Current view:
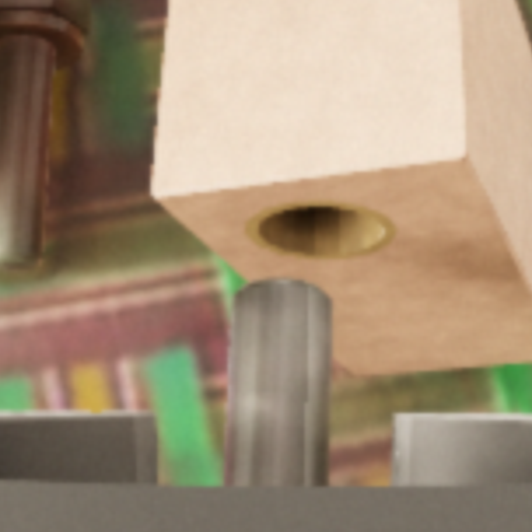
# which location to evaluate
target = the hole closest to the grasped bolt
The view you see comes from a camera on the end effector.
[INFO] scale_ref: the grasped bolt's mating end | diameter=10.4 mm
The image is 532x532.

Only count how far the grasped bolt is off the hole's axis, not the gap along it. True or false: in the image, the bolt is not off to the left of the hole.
False
